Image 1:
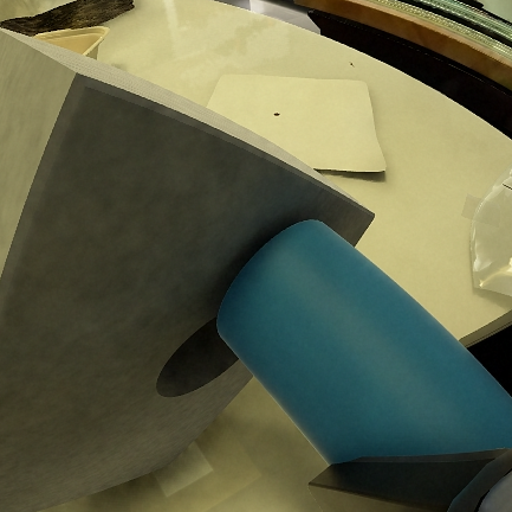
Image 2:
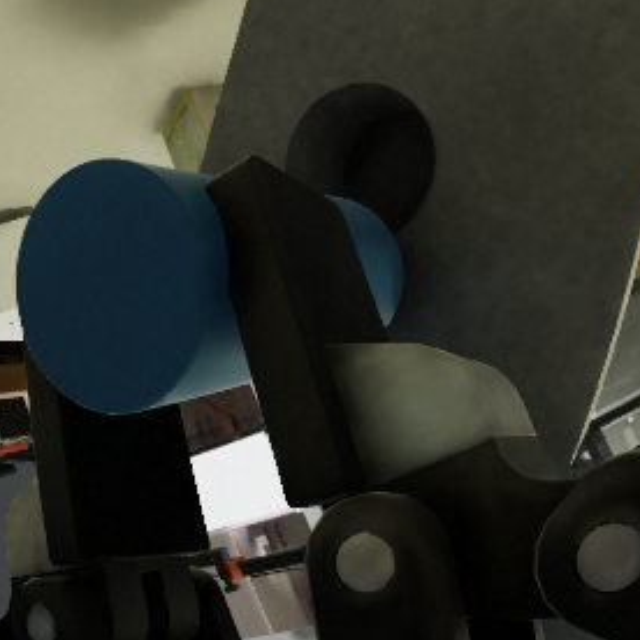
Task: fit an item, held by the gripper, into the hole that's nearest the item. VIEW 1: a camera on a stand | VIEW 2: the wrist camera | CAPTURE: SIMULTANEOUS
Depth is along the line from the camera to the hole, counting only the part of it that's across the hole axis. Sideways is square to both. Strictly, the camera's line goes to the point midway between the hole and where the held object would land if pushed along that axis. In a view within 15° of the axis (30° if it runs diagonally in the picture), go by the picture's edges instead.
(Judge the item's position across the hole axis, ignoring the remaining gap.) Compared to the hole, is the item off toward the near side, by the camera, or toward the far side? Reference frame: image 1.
Toward the near side, 10.9 mm.
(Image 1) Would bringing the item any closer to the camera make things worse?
Yes
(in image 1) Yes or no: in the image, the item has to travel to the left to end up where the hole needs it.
Yes
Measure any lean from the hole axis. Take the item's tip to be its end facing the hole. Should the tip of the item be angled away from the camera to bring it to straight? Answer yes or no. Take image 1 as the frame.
no
